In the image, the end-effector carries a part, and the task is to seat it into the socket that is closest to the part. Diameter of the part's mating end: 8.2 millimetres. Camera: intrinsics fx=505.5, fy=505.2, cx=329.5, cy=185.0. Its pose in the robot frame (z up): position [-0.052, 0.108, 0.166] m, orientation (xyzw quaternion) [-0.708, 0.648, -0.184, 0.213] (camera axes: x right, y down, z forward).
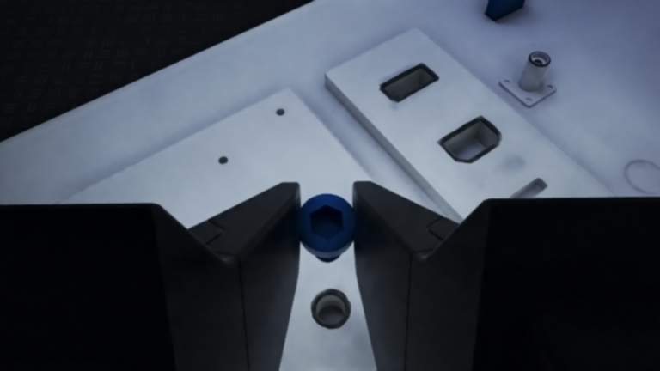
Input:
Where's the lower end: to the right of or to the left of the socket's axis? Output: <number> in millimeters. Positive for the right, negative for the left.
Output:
-0.2
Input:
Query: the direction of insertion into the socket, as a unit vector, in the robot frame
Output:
[0.00, 0.00, -1.00]
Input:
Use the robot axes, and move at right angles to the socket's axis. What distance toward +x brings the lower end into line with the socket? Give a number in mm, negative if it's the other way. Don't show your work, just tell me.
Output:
-6.2
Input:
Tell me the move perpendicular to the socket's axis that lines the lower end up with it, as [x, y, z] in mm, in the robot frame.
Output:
[-6.2, -1.0, 0.0]
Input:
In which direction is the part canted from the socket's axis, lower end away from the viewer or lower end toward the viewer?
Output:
Away
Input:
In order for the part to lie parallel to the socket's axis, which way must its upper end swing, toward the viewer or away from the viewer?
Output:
Away
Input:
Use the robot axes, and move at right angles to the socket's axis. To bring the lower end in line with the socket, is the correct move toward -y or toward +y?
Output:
-y
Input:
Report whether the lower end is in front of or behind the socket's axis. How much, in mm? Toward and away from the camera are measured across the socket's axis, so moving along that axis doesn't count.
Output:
Behind, 6.3 mm
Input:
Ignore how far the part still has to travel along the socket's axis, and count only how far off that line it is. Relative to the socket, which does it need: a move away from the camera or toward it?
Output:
toward
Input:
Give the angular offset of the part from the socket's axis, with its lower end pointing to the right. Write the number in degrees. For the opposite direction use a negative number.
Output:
-0.1
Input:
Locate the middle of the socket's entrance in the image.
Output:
[330, 308]
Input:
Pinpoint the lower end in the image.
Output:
[327, 246]
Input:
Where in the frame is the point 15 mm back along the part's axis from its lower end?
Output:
[327, 234]
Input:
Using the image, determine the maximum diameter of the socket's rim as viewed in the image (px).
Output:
29 px
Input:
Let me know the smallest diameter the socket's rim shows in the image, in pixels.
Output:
28 px
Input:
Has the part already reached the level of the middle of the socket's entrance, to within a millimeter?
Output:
No
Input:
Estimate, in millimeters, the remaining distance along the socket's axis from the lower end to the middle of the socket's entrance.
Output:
30.2 mm
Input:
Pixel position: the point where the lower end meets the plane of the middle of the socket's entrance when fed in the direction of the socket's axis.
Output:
[329, 289]
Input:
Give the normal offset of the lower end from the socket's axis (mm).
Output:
6.3 mm
